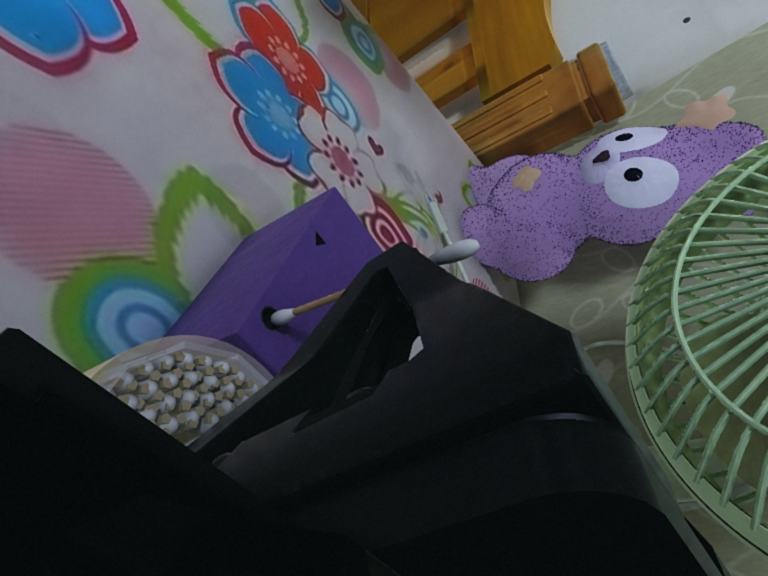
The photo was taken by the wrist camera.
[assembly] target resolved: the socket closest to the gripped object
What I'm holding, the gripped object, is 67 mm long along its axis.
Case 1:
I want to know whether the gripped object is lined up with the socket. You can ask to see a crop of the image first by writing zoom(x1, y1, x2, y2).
zoom(250, 270, 370, 390)
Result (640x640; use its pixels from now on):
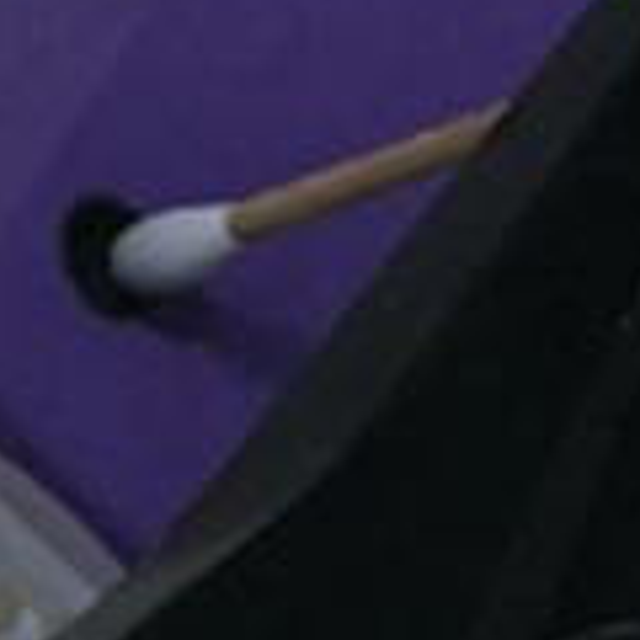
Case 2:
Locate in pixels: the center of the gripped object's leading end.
(121, 269)
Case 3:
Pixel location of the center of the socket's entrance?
(112, 258)
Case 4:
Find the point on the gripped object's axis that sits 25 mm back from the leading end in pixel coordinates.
(453, 147)
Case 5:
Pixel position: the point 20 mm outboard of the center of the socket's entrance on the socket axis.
(387, 140)
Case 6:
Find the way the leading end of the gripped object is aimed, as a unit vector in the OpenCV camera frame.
[-0.77, 0.27, 0.58]
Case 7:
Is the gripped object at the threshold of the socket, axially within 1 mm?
Yes
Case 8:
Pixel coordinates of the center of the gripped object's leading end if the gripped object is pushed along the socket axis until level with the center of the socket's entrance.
(114, 272)
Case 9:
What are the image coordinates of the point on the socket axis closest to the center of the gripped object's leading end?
(119, 255)
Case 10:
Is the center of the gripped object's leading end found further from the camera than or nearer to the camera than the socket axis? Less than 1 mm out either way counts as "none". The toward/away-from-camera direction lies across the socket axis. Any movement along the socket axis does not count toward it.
none
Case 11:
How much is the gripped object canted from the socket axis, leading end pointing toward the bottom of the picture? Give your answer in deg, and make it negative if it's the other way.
-1.9
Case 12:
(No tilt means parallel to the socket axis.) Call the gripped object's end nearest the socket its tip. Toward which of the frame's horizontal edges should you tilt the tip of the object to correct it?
Toward the bottom edge
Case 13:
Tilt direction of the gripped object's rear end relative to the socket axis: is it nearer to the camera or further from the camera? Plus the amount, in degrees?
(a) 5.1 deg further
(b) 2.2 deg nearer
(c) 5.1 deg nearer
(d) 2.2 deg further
c
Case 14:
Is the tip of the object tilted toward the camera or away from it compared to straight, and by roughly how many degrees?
Away from the camera, 5.1°
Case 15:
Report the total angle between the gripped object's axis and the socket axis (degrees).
5.4 deg
